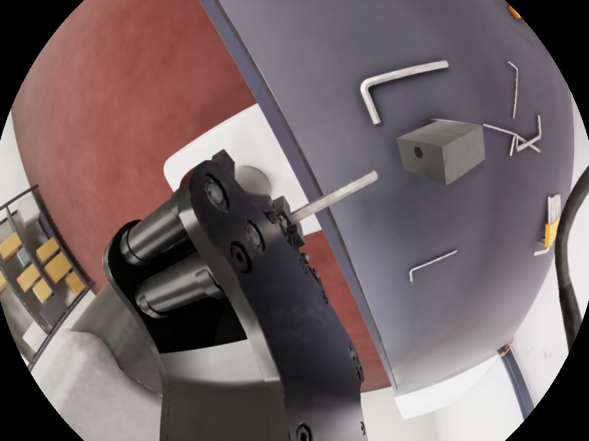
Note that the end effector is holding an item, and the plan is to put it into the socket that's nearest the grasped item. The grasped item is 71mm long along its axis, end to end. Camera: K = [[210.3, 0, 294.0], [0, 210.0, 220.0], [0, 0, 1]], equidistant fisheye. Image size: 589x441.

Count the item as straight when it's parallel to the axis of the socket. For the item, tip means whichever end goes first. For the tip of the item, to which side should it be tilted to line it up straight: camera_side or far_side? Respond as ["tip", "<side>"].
["tip", "far_side"]
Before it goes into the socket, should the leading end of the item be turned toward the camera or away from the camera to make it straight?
away
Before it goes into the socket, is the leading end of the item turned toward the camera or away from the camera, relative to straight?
toward
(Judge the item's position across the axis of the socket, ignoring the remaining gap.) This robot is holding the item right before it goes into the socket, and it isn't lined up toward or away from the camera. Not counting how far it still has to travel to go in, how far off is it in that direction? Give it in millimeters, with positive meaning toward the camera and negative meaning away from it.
+4.1 mm
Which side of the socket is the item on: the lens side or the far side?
the lens side
